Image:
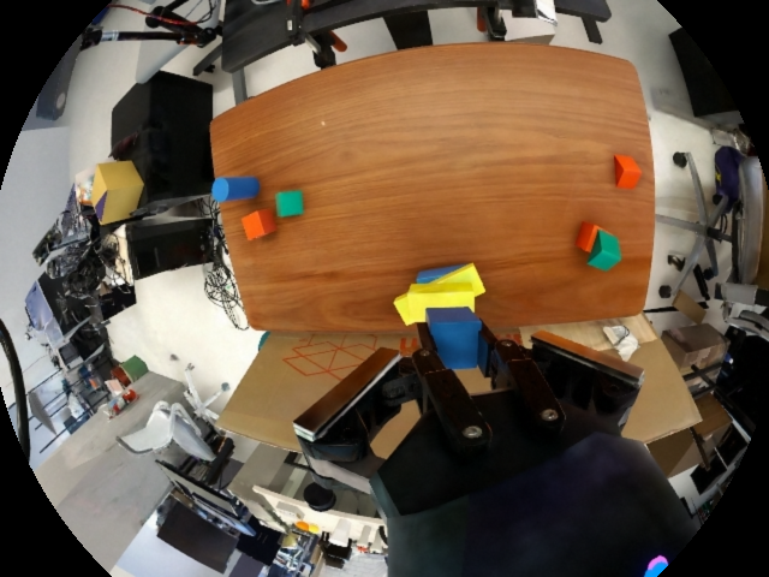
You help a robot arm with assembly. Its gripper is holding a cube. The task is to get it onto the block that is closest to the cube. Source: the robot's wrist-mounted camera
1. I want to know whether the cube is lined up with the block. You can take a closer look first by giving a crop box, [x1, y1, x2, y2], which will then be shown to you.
[370, 230, 510, 370]
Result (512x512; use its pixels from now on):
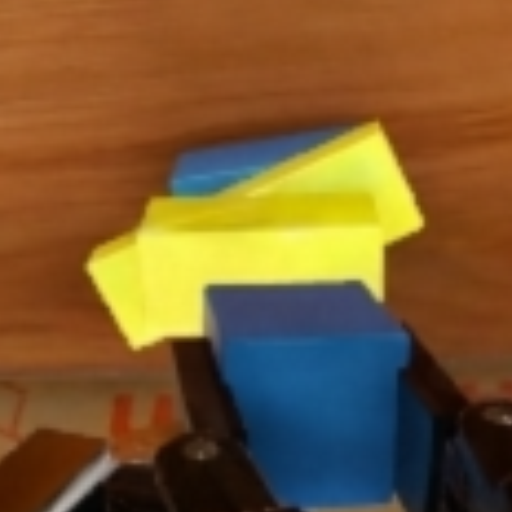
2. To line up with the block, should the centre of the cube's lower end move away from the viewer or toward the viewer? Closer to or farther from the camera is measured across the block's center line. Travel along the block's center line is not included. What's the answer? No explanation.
away
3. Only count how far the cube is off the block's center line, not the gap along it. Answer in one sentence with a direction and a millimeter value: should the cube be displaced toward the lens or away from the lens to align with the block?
It should be displaced 14 mm away from the lens.
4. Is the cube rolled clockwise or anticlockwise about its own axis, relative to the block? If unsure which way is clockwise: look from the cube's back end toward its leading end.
clockwise
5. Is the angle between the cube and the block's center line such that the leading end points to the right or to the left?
left
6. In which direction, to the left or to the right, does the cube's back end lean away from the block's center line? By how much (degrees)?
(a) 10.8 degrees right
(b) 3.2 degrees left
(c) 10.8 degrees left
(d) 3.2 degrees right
a
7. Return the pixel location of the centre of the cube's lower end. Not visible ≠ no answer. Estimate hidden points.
[280, 359]
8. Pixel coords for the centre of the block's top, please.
[261, 284]
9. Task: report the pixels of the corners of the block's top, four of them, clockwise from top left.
[134, 233], [384, 226], [382, 333], [143, 337]
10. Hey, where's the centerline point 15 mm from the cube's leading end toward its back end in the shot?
[296, 393]
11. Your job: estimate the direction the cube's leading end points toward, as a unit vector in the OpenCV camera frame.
[0.03, -0.24, 0.97]
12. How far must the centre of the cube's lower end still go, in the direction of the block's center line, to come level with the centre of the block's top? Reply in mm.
Can't tell exactly at this size: probably 53 to 79 mm. A closer look would settle it.
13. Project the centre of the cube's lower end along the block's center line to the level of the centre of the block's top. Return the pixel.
[283, 232]
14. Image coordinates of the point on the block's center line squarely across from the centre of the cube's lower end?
[250, 423]
